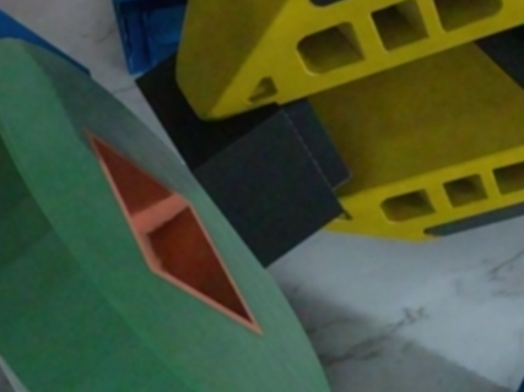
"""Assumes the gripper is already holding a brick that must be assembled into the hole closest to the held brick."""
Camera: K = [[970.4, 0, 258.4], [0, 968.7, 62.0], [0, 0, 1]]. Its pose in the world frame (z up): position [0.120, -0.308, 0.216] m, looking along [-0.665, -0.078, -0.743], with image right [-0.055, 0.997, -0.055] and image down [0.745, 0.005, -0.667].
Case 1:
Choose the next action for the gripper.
Tilt the brick's back end 5.0° toward the top of the picture and 9.3° nearer to the camera, pivoting on its leading end. Roll it 6.6° anticlockwise, as seen from its back end. Move the brick 5 mm toward the bottom of the picture. Then push it straight in.
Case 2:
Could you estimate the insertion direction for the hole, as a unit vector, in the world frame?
[0.47, -0.76, -0.45]
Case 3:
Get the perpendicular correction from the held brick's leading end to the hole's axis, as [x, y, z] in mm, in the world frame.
[3.3, 3.4, -2.4]
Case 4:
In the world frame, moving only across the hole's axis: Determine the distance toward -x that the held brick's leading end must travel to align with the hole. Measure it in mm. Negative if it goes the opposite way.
-3
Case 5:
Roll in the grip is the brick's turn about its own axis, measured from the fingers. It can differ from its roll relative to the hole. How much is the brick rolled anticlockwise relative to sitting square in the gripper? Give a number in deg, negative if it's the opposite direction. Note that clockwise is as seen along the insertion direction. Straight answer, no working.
-7.7
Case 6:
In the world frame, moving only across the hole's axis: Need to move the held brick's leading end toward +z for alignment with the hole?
No
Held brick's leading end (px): (198, 174)
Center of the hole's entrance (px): (173, 231)
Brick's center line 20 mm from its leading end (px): (283, 114)
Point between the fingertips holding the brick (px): (211, 163)
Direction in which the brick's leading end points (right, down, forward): [-0.82, 0.57, -0.07]
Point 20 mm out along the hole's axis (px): (252, 164)
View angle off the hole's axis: 75.2°
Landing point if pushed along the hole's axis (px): (156, 209)
